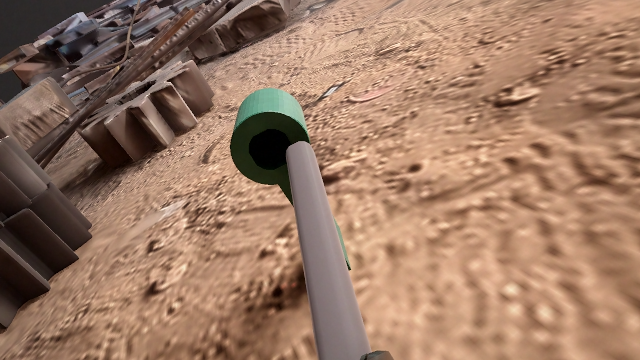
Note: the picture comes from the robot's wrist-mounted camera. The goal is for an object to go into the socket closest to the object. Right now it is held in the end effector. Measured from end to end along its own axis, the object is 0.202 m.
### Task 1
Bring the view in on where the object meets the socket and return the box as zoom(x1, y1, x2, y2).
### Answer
zoom(230, 60, 410, 240)
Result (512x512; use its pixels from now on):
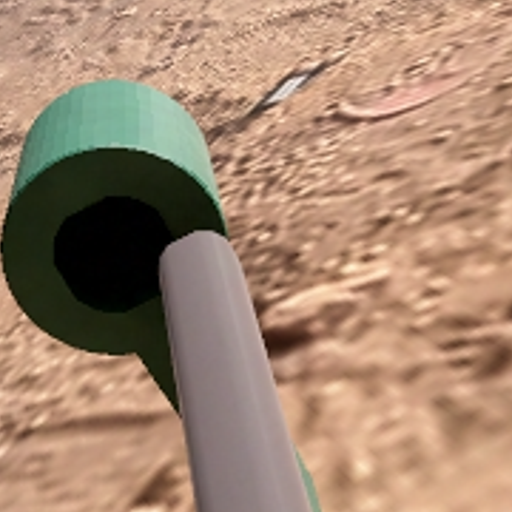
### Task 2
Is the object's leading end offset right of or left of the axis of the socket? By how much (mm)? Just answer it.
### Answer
right, 10 mm
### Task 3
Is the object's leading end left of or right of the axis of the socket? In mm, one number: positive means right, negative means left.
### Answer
+10
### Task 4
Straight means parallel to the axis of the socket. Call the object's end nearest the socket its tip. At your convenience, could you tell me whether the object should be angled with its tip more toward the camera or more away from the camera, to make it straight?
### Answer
Away
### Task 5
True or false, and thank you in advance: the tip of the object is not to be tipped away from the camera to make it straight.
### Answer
False
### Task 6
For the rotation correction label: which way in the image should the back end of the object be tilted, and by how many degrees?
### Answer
Left, 2°
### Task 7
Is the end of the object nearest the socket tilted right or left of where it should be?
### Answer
left
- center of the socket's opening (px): (116, 255)
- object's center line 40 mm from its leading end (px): (245, 473)
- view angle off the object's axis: 29 degrees
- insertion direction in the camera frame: [-0.11, -0.44, 0.89]
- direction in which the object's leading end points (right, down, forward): [-0.15, -0.53, 0.84]
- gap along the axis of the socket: 9 mm
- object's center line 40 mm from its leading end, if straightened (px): (228, 440)
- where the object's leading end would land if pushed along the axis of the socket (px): (194, 239)
